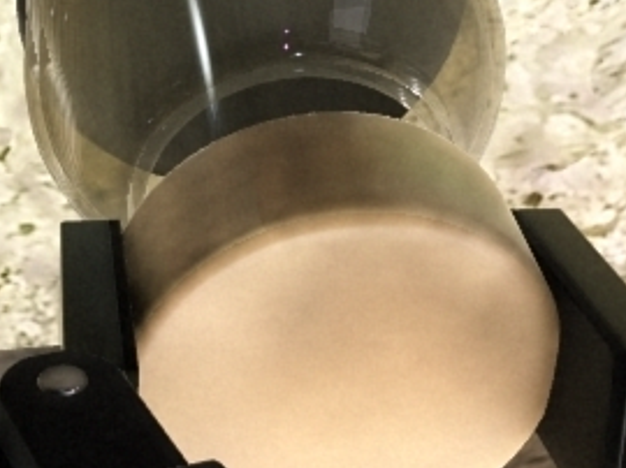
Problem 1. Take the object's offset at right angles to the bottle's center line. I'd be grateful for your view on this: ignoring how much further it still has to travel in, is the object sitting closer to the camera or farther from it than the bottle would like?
farther
